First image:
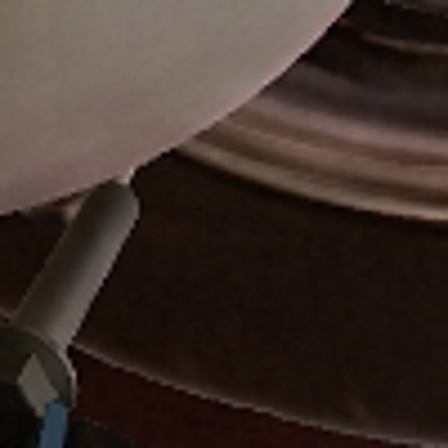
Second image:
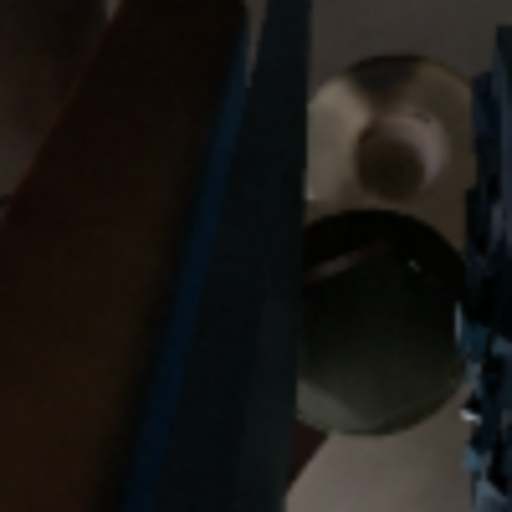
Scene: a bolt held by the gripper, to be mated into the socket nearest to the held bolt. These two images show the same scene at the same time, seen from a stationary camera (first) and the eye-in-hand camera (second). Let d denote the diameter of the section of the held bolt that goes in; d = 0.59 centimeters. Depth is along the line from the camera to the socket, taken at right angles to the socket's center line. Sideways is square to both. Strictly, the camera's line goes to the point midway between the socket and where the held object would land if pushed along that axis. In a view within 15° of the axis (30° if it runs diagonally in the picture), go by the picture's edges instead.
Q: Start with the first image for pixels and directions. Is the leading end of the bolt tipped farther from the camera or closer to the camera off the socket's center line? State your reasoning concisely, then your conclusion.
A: If it were straight, the bolt would be seen about 42° from end-on
It's seen about 32° from end-on
Its rear end leans 42 - 32 = 10° closer to the camera, so its leading end points farther from the camera
=> farther
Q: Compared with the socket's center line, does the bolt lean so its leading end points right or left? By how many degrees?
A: 5 degrees right
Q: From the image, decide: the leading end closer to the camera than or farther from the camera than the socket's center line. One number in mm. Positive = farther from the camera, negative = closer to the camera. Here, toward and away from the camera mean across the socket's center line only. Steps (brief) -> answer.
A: Leading end at (114, 202), socket at (57, 184)
Gap along the axis ≈ 5.9 mm
Pushed straight in, it lands at (127, 170)
Its miss has a component of 40.0 px closer to the camera
Scale that way ≈ 6.5 px/mm
Offset = 40.0 / 6.5 = 6.2 mm
=> -6.2
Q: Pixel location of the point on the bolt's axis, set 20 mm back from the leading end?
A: (60, 296)
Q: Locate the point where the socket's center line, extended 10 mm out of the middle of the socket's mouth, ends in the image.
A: (32, 239)
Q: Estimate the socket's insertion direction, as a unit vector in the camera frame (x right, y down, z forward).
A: [0.20, -0.53, 0.83]
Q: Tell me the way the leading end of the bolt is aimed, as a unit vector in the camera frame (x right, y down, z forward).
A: [0.21, -0.36, 0.91]
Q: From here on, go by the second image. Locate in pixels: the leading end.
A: (309, 240)
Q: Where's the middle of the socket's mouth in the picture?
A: (399, 154)
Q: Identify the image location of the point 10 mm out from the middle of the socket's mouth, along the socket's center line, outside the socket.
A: (405, 142)
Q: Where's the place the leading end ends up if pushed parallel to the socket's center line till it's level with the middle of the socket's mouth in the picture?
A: (310, 243)
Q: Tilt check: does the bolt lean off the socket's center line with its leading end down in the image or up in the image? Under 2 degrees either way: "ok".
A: up
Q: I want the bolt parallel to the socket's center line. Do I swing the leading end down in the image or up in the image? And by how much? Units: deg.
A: 9 degrees down
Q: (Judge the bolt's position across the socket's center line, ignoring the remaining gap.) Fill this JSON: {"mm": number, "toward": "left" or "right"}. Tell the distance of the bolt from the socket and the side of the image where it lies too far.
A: {"mm": 6.5, "toward": "left"}
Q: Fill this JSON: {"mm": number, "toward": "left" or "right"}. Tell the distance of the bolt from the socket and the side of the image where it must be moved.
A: {"mm": 6.5, "toward": "right"}
